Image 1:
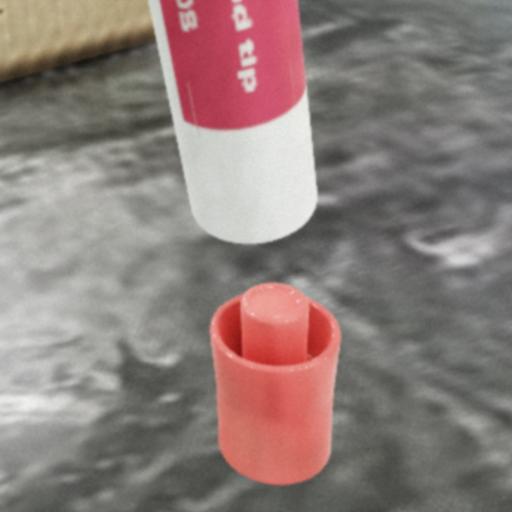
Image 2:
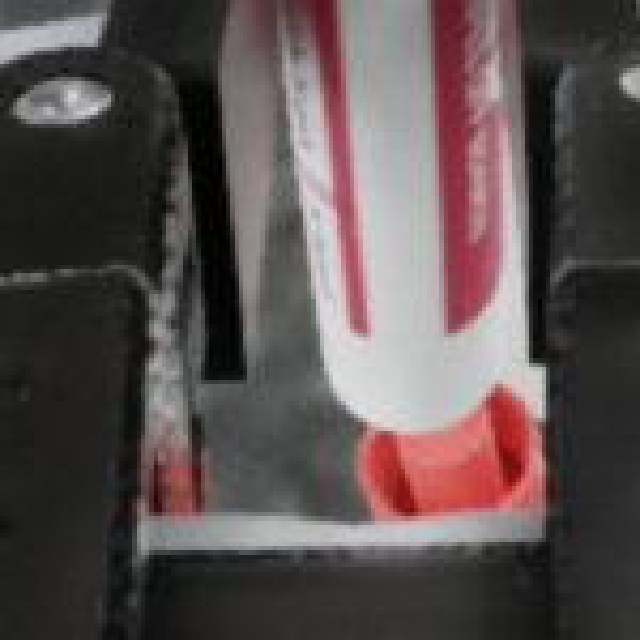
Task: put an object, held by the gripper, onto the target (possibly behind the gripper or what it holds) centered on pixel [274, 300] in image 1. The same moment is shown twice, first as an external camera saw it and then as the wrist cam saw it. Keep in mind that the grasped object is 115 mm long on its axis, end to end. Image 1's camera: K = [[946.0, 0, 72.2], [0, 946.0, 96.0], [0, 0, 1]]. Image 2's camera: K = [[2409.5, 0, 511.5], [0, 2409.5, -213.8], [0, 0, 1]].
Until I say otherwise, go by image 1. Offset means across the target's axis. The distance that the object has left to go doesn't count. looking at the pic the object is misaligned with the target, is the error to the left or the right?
to the left

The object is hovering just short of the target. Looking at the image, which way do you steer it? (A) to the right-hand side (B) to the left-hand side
A

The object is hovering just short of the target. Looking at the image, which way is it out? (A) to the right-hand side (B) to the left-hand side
B

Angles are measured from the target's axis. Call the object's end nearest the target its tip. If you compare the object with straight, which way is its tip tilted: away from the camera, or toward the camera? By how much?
Away from the camera, 10 degrees

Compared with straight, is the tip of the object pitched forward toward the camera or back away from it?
The tip is pitched back away from the camera.

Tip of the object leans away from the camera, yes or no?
Yes

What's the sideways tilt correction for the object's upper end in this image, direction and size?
Right, 6°

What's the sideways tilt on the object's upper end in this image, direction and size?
Left, 6°

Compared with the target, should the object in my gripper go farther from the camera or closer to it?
It should go farther from the camera.

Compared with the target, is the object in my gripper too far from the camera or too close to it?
It's too close to the camera.
